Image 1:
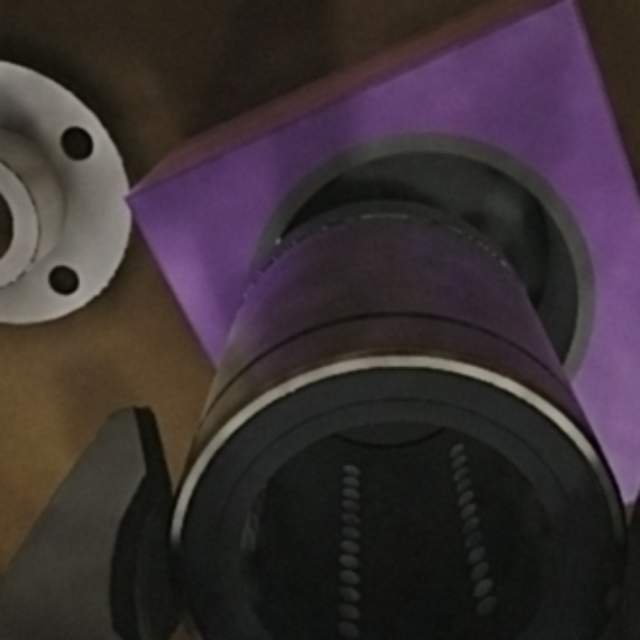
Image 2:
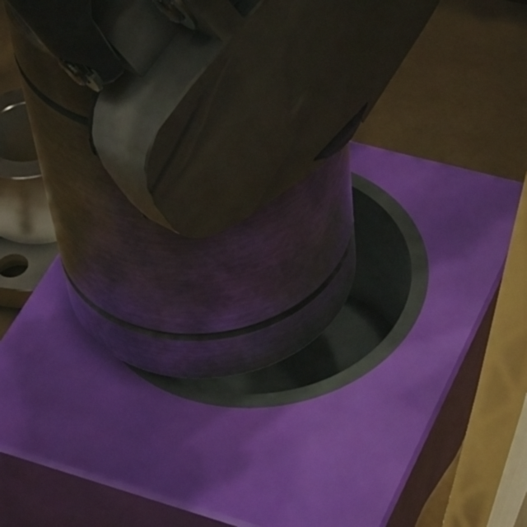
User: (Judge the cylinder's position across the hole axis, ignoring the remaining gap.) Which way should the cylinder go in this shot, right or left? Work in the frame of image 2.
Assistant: It should go right.

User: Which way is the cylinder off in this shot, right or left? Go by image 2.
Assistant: It's off to the left.

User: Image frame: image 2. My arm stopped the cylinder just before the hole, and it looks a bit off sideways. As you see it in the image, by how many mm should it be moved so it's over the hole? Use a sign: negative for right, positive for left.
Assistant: -8.3 mm

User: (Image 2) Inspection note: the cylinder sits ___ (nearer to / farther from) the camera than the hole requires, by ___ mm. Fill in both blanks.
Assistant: Farther from, 1.5 mm
